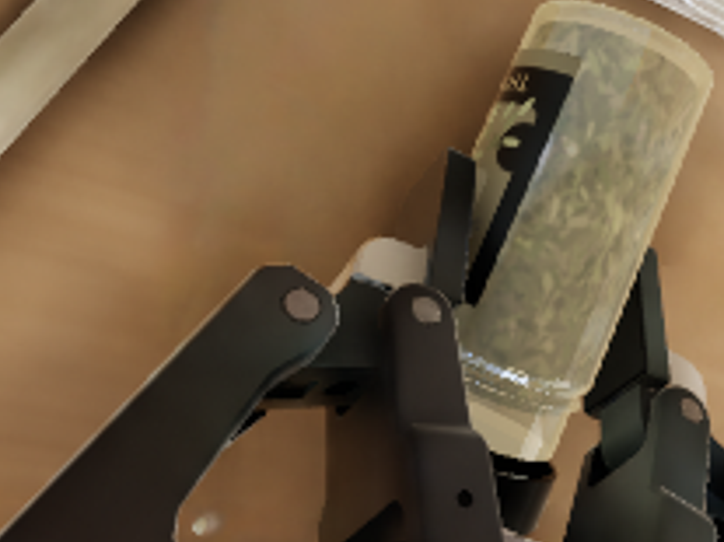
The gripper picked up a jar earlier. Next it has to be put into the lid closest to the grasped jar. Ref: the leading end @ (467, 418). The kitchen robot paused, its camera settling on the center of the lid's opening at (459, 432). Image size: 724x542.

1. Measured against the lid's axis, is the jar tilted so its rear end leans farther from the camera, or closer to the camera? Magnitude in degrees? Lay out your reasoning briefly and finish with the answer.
If it were straight, the jar would be seen about 79° from end-on
It's seen about 78° from end-on
Its rear end leans 79 - 78 = 1° closer to the camera, so its leading end points farther from the camera
Answer: closer, 1°

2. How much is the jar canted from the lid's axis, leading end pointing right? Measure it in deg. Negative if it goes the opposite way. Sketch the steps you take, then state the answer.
Leading end at (467, 418)
50 mm back along its center line: (562, 195)
If it were straight, that would be at (558, 194)
The difference has a component of 3.7 px right
At about 4.67 px/mm, that's 3.7 / 4.67 = 0.8 mm
Its rear end leans asin(0.8 / 50) = 1° that way, so its leading end points left
Answer: -1

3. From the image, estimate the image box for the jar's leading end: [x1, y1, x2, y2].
[380, 380, 552, 460]

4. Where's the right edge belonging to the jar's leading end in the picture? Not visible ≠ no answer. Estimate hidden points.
(552, 453)

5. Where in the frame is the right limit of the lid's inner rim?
(553, 470)

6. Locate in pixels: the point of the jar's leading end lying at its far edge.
(474, 402)

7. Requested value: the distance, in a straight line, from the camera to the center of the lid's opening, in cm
16.8 cm

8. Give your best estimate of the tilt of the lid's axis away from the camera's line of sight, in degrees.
78°

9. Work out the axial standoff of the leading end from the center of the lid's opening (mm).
4.0 mm

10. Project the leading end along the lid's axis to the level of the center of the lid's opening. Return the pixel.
(460, 437)
